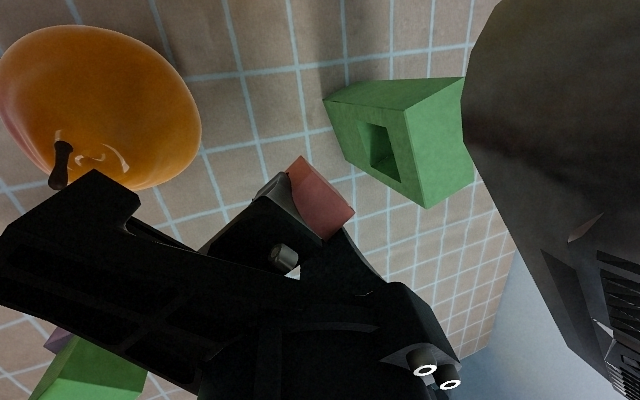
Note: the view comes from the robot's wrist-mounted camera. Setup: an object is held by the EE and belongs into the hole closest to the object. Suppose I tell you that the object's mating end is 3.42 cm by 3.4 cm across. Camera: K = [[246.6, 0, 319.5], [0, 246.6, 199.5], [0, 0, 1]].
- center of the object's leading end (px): (327, 181)
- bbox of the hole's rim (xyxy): [354, 119, 401, 183]
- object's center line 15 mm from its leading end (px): (308, 200)
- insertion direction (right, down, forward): [0.86, -0.50, 0.10]
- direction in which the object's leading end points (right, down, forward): [0.71, -0.69, -0.12]
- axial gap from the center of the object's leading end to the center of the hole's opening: 37.7 mm
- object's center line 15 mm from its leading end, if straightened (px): (303, 195)
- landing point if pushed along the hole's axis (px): (384, 149)
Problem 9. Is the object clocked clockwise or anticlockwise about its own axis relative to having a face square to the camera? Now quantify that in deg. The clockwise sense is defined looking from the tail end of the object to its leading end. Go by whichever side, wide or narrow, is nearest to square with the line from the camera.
24° clockwise
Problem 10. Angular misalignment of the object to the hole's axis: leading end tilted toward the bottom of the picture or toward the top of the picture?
up
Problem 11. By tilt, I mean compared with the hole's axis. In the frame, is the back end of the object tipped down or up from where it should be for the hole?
down
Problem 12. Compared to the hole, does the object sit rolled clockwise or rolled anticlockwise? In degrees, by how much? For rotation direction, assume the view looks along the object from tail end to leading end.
4° anticlockwise
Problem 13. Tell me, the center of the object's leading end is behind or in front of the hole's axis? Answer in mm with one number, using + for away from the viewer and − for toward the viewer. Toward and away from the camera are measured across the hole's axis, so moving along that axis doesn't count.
-8.9
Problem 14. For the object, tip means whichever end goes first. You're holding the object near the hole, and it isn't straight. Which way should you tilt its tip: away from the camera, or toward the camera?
away
